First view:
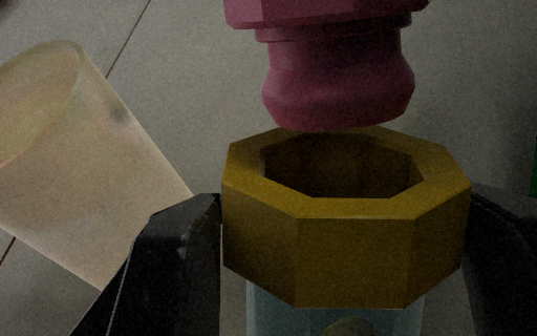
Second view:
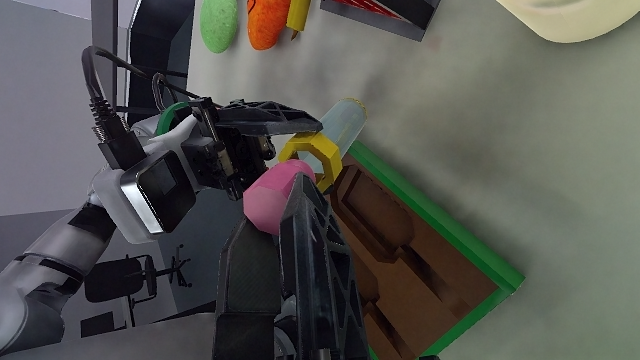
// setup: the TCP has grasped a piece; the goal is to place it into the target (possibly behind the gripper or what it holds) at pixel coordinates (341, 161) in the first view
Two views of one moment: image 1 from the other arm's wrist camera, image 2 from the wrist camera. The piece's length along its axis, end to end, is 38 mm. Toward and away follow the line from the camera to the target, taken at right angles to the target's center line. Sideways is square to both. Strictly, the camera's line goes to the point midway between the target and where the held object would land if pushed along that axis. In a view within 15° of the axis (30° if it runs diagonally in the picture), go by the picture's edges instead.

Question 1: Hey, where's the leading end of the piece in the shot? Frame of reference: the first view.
(339, 117)

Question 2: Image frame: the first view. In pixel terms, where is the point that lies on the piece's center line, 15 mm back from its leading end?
(330, 11)

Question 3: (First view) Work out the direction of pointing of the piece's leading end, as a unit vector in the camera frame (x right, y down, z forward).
[0.11, 0.96, 0.25]

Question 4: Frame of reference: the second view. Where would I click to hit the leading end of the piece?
(299, 174)

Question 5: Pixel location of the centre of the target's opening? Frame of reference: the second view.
(305, 169)

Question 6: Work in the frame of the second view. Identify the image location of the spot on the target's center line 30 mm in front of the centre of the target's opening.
(279, 200)

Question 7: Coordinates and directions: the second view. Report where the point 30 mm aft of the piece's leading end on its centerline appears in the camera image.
(276, 202)

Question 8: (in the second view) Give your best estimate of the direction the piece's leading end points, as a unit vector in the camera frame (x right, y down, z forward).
[0.29, -0.46, 0.84]

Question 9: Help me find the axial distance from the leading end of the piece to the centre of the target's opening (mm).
7.1 mm

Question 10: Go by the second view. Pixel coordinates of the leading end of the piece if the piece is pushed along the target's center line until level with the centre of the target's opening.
(304, 167)

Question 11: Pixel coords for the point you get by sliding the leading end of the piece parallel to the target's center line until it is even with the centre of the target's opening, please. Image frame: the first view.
(336, 162)

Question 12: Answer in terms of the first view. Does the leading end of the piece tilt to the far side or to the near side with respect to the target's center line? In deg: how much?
near side, 7.7°

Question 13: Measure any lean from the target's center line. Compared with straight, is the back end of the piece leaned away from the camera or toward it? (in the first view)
Away from the camera

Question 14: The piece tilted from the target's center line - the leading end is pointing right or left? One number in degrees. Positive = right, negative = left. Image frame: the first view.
7.8

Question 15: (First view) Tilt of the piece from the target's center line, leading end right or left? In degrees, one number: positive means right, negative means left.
7.8

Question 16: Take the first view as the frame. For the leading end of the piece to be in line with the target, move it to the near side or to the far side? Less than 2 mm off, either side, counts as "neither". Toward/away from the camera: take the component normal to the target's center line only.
neither

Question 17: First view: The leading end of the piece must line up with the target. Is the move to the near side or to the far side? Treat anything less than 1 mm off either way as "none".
none
